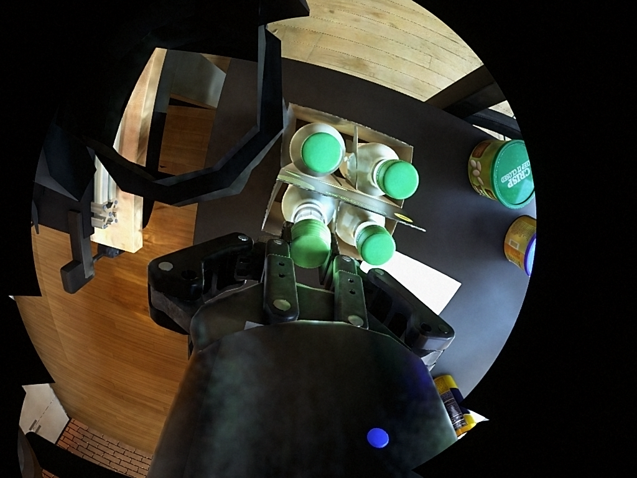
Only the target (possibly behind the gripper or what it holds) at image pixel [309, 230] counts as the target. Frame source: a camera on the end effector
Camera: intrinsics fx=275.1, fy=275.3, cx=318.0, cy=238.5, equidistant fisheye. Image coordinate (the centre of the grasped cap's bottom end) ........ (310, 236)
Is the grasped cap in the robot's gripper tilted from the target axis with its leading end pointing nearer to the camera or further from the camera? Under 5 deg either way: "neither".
nearer
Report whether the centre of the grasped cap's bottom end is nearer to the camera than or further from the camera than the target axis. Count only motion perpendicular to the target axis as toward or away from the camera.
further
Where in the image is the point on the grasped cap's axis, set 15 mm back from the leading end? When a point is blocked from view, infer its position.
(308, 250)
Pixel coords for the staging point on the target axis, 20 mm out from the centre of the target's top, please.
(309, 240)
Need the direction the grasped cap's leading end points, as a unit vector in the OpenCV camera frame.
[0.02, -0.57, 0.82]
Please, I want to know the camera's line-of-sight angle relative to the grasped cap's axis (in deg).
34 deg
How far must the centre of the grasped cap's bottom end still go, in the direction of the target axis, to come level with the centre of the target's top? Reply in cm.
0.78 cm
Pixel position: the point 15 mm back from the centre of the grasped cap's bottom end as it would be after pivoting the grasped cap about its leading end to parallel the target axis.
(310, 244)
